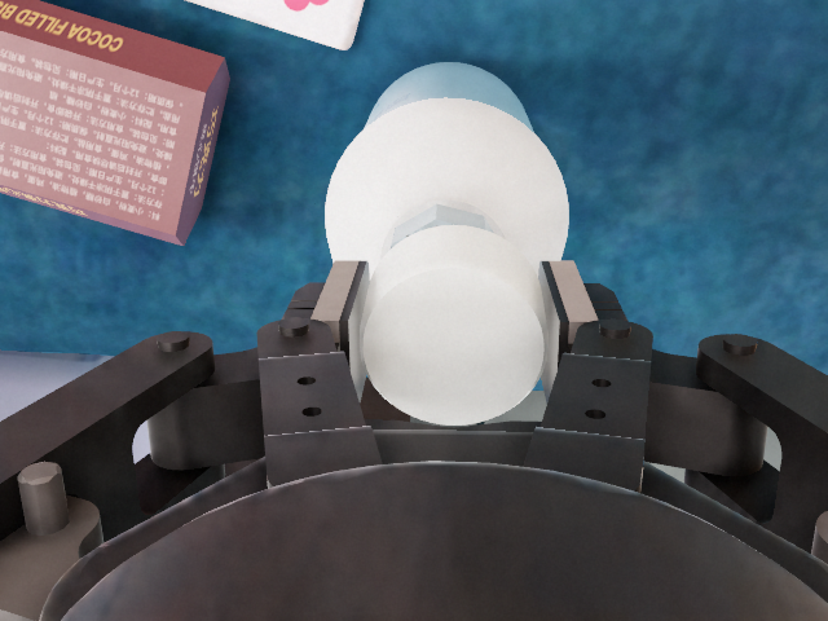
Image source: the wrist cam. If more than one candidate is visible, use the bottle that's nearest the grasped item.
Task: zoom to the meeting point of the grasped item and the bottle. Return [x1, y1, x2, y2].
[340, 60, 640, 360]
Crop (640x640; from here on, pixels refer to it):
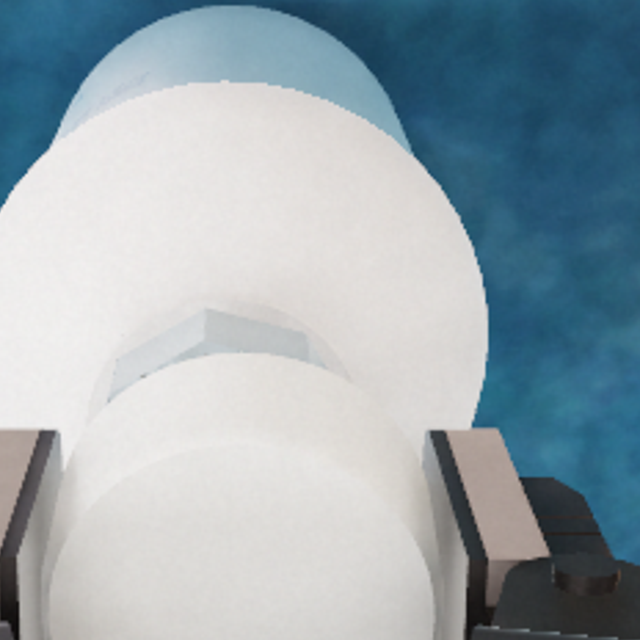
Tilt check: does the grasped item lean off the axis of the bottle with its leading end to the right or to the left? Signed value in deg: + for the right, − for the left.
1
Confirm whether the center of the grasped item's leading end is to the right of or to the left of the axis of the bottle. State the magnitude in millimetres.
right, 2.0 mm
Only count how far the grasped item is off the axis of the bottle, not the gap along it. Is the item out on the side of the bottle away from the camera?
No
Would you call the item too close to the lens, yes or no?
Yes
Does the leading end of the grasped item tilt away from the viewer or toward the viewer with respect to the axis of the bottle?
toward
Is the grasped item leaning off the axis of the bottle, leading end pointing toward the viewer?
yes
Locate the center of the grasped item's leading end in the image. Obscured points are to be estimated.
[243, 527]
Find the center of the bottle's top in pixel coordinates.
[223, 474]
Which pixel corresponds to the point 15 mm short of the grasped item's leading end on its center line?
[240, 604]
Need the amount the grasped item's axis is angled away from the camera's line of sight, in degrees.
27°
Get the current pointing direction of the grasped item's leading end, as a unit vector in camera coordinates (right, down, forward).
[0.06, -0.46, 0.89]
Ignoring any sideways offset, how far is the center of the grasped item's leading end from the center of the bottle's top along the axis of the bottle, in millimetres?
26.5 mm
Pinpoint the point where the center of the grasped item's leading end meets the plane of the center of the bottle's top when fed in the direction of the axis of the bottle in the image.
[243, 440]
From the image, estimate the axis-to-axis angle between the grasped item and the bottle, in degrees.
6°
